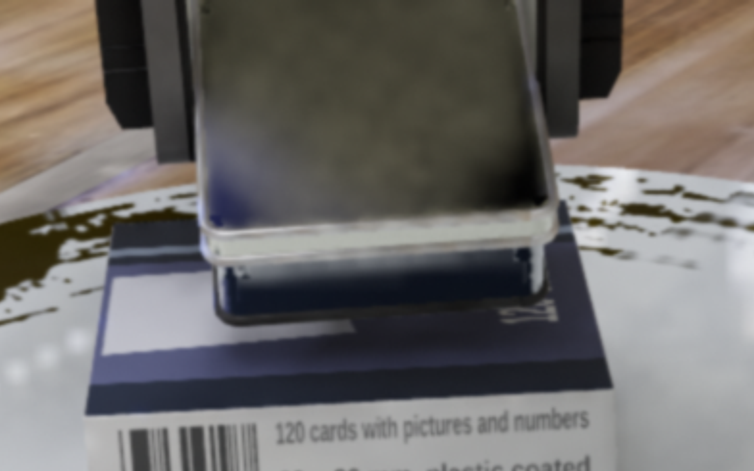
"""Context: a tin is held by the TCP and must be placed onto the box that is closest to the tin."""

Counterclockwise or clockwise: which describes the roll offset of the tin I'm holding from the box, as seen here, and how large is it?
Counterclockwise, 2°.

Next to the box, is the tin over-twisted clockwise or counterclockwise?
counterclockwise

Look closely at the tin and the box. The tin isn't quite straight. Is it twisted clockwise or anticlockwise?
anticlockwise

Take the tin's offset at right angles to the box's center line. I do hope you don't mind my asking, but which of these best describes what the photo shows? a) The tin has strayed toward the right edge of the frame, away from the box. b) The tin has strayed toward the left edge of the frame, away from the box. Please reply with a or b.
a

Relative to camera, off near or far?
Far

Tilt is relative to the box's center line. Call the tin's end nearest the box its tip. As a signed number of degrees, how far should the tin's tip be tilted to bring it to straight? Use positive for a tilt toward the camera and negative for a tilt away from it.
+21°
